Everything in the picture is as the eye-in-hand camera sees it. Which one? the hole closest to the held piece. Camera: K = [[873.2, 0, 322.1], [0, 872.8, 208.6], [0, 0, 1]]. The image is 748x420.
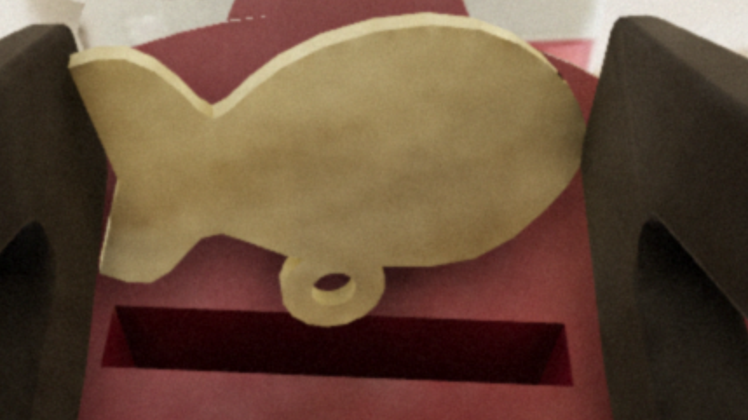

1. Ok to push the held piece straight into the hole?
Not yet. Swing the held piece's back end 13.7° toward the camera, pivoting on its leading end. Roll it 10.7° clockwise, as seen from its back end. Then slide it straight in.
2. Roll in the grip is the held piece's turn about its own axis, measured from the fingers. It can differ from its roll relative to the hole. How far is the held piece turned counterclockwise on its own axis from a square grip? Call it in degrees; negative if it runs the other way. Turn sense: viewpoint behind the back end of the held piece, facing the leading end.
9.6
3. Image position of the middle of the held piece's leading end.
(331, 318)
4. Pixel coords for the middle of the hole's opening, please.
(336, 344)
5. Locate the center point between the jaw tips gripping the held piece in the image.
(340, 91)
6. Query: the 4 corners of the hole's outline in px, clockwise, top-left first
(114, 305), (564, 323), (573, 387), (100, 366)
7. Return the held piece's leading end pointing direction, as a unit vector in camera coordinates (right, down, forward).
[-0.01, 0.78, 0.62]
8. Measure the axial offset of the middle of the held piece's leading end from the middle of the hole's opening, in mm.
5.4 mm
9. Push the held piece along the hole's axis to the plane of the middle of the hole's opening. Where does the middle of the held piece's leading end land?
(330, 347)
